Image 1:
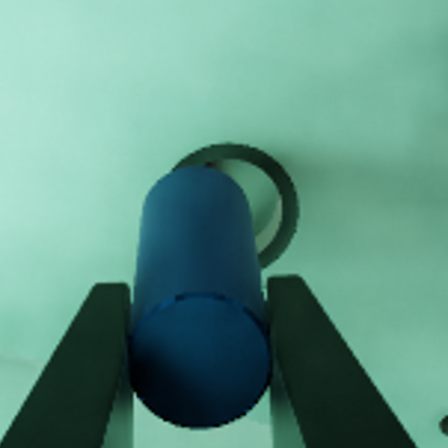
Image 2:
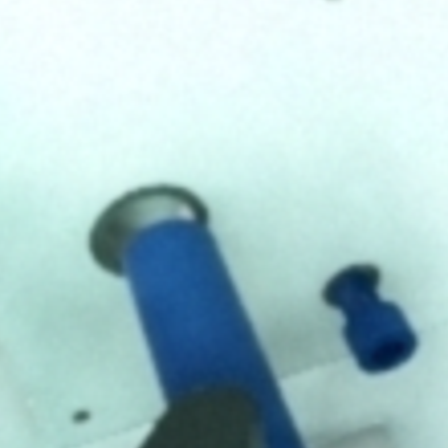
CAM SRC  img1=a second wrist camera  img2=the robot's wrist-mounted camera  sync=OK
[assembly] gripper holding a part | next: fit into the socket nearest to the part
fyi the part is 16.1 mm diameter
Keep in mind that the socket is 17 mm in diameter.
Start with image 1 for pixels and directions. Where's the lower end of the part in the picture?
(196, 217)
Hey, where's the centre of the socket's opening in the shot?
(227, 211)
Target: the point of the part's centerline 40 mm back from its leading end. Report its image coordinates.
(199, 329)
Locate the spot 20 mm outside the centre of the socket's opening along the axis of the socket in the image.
(234, 256)
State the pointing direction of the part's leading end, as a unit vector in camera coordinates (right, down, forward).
[-0.01, -0.16, 0.99]
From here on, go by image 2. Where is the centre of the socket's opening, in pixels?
(150, 233)
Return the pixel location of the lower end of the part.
(169, 253)
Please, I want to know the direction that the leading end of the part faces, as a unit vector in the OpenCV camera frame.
[-0.25, -0.65, 0.72]
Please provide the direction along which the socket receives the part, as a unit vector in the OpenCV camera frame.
[-0.27, -0.66, 0.70]
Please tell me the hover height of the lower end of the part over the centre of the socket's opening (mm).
11.9 mm
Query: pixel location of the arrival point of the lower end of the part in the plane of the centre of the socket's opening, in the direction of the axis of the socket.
(151, 208)
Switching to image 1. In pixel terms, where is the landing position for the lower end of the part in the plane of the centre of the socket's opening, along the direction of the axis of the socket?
(194, 193)
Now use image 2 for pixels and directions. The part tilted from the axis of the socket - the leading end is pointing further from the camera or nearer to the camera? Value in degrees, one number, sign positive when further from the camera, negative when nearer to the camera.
+1.0
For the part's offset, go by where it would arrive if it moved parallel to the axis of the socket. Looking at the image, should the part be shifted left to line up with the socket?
Yes
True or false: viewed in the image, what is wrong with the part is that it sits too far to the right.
True
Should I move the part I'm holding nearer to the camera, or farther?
I should move it farther.
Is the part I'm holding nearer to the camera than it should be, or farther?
It's nearer than it should be.
